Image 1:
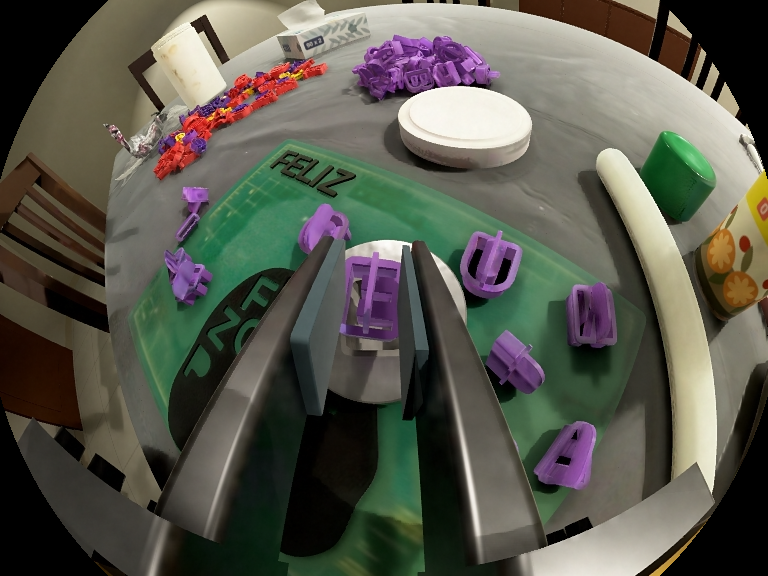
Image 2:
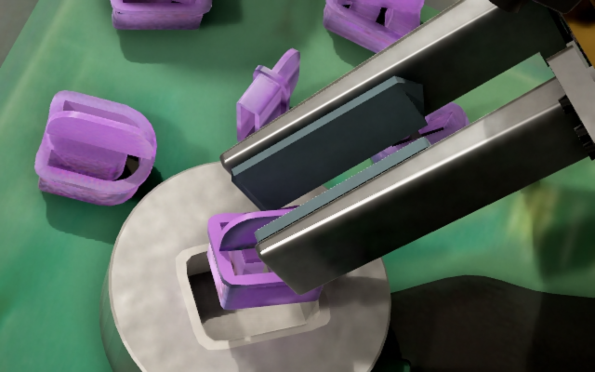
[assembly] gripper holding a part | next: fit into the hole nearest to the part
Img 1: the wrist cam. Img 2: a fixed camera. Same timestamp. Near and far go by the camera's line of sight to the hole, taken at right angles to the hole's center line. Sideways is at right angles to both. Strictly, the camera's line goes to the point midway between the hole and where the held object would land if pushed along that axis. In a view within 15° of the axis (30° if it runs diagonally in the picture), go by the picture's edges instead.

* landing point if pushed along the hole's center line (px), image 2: [255, 287]
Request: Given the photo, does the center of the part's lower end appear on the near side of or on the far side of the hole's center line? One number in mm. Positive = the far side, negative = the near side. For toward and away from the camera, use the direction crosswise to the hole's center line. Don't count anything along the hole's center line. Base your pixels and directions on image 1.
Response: -0.5
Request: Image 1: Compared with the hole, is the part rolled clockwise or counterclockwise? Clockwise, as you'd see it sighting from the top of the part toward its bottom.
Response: clockwise
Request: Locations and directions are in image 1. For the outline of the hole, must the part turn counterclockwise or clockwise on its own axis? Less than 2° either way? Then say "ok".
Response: counterclockwise
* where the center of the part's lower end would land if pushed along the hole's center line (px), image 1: [375, 314]
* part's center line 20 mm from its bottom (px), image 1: [371, 284]
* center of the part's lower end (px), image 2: [262, 274]
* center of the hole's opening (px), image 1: [376, 312]
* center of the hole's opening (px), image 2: [252, 286]
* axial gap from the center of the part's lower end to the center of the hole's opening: 8.0 mm
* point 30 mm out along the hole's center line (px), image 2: [279, 234]
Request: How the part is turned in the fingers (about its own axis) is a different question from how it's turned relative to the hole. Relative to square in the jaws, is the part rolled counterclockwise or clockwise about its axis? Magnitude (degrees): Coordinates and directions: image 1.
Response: clockwise, 4.4°
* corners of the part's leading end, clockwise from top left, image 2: [205, 247], [300, 239], [320, 300], [222, 310]
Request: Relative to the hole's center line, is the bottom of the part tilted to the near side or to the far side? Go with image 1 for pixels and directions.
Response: far side
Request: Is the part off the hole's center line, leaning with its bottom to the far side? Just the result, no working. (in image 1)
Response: yes
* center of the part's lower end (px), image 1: [371, 306]
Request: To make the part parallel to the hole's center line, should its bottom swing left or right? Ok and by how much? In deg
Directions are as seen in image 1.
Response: right, 9.9°
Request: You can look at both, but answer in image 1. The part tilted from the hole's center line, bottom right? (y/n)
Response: no
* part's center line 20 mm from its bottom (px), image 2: [277, 220]
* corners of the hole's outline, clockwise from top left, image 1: [350, 280], [406, 276], [407, 349], [344, 350]
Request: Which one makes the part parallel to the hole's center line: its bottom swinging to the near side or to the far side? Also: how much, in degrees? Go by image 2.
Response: far side, 12.0°
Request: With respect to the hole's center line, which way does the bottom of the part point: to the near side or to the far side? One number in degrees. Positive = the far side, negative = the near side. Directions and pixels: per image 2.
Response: -12.0
